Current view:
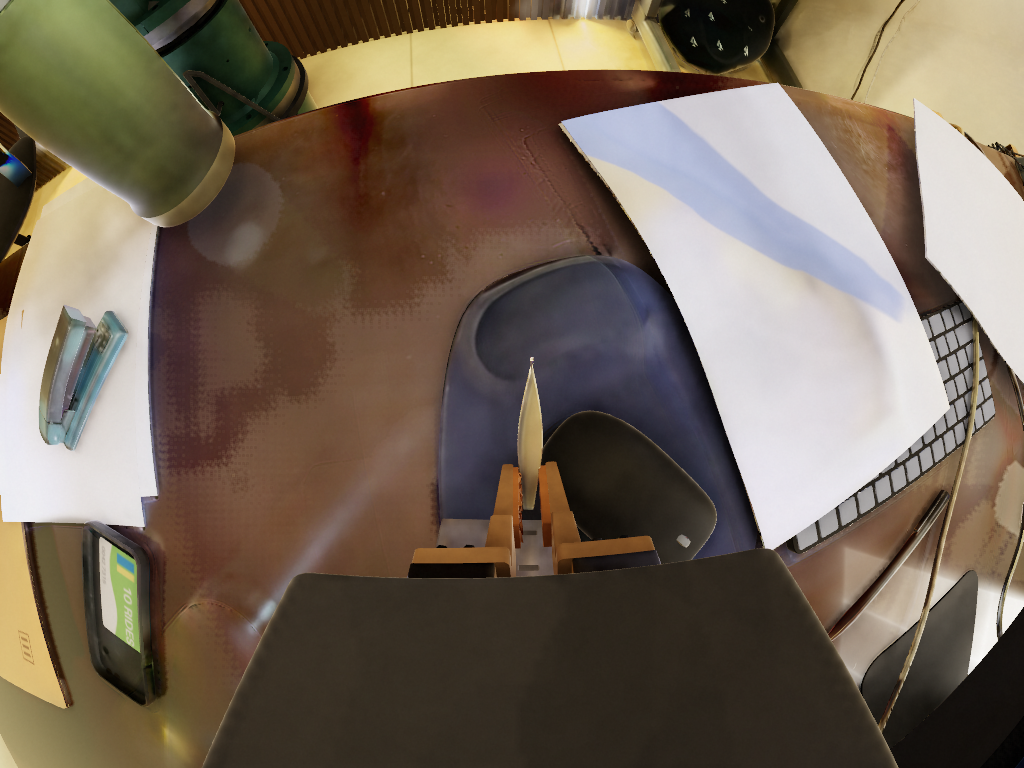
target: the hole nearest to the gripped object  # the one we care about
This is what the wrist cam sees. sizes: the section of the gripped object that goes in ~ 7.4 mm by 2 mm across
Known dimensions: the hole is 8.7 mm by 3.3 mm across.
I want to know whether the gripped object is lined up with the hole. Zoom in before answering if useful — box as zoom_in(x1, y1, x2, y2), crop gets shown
zoom_in(450, 440, 580, 570)
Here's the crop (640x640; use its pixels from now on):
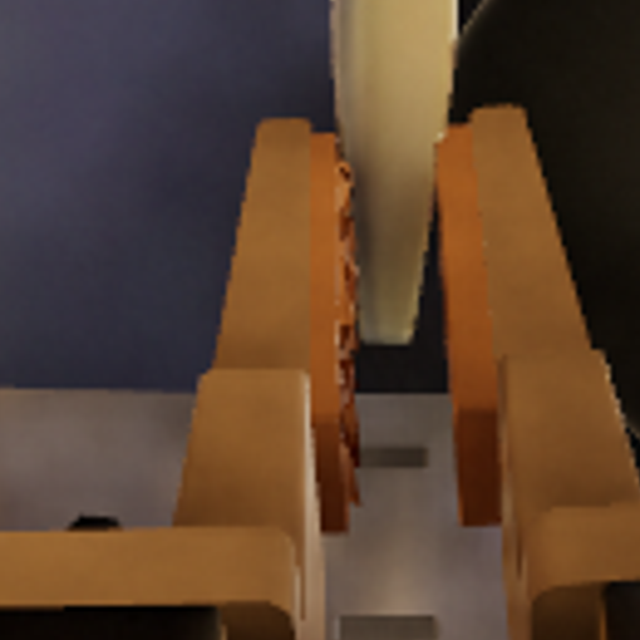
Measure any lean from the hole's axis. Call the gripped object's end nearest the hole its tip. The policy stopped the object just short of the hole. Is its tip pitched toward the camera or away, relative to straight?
Its tip is pitched away from the camera.
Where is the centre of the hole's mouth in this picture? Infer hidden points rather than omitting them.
(381, 457)
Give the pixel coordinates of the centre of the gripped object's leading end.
(385, 336)
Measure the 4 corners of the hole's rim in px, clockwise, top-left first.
(332, 445), (429, 445), (430, 468), (332, 469)
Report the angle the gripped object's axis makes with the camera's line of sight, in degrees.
47
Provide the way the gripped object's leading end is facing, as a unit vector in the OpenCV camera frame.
[0.00, 0.89, 0.45]
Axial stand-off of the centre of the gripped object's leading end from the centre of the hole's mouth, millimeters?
13.8 mm
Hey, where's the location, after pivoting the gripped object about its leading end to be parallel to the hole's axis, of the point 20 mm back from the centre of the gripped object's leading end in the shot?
(390, 142)
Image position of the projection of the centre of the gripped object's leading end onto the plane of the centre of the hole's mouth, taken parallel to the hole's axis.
(382, 457)
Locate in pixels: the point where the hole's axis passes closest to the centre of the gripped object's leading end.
(384, 336)
